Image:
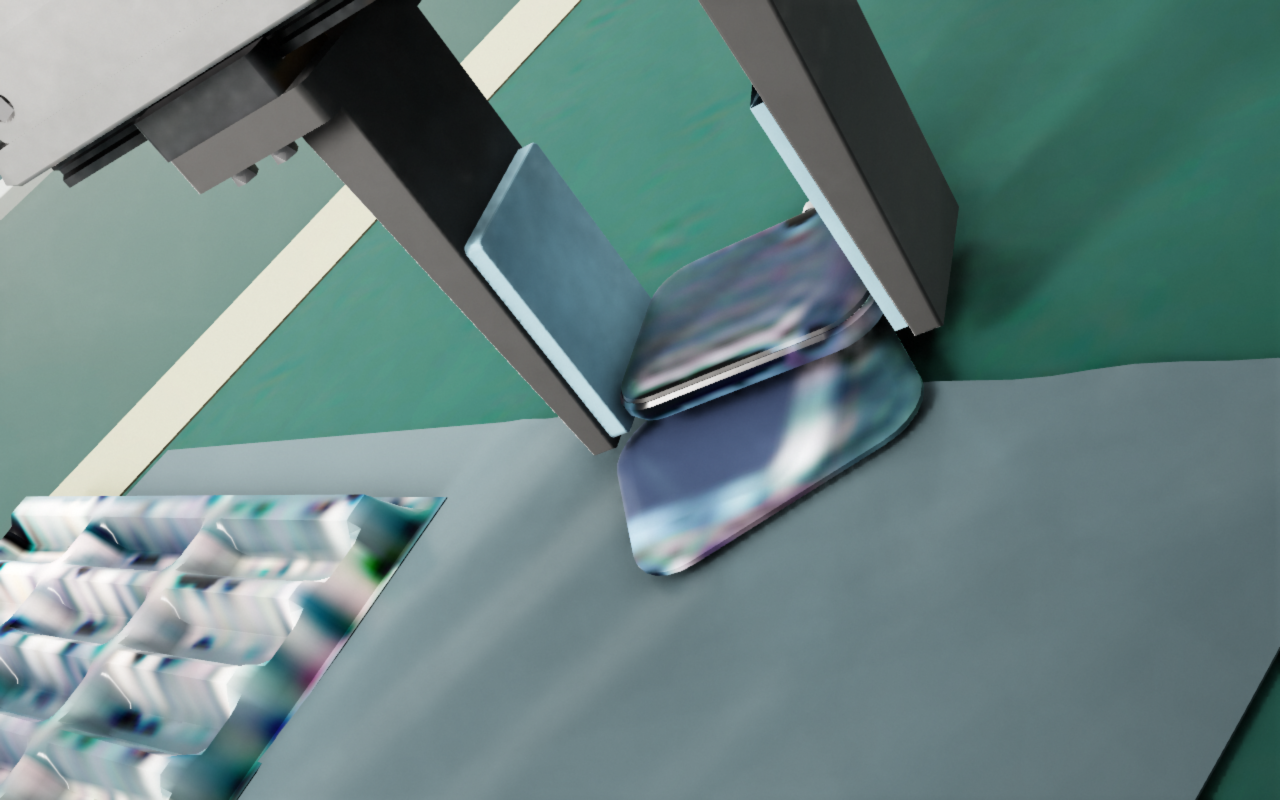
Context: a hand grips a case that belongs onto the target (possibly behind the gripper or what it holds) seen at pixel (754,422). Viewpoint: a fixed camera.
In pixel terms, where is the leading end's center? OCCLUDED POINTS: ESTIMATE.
(772, 312)

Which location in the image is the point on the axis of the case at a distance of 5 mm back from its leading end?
(754, 288)

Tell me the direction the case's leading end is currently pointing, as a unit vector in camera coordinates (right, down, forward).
[0.56, 0.70, 0.45]

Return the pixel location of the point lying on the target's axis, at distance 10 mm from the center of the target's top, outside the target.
(717, 374)

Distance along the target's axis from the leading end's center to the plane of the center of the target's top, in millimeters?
2.1 mm

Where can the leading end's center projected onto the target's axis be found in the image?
(747, 412)

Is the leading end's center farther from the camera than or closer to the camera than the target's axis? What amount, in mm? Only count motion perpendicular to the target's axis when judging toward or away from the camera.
18.8 mm farther

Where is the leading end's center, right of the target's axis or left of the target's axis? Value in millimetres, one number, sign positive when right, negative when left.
11.7

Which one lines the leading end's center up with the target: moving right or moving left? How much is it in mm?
11.7 mm left

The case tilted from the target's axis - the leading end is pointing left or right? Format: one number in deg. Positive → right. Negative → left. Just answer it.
-1

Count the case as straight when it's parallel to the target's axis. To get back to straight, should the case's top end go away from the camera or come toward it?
Toward

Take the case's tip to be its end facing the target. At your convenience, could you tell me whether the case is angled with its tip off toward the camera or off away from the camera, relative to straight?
Toward
